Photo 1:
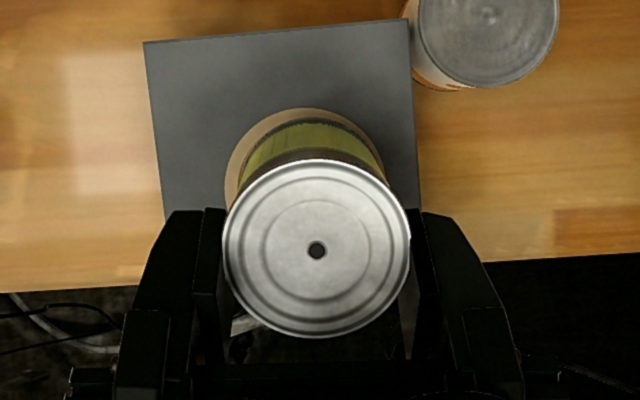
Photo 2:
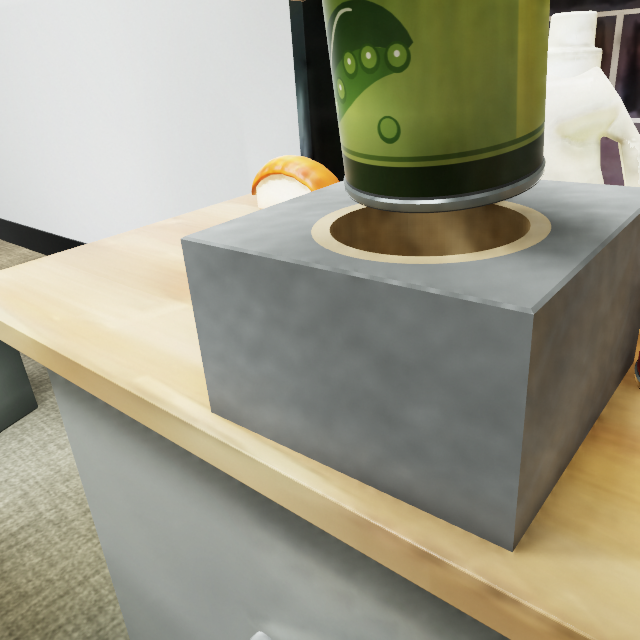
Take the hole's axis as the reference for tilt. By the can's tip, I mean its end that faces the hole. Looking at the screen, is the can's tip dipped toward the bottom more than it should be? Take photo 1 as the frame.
No
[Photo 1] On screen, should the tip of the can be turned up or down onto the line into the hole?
down
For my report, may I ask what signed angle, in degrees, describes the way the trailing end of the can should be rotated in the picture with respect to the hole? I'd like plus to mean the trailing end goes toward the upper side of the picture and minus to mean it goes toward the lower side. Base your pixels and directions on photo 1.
+7°
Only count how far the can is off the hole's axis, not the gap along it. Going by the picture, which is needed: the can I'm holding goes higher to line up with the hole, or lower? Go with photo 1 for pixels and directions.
lower
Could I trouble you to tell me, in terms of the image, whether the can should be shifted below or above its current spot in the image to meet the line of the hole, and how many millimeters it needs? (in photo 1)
Below, 2.6 mm
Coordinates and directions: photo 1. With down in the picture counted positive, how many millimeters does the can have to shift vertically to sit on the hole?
2.6 mm
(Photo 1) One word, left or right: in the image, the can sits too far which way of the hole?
right
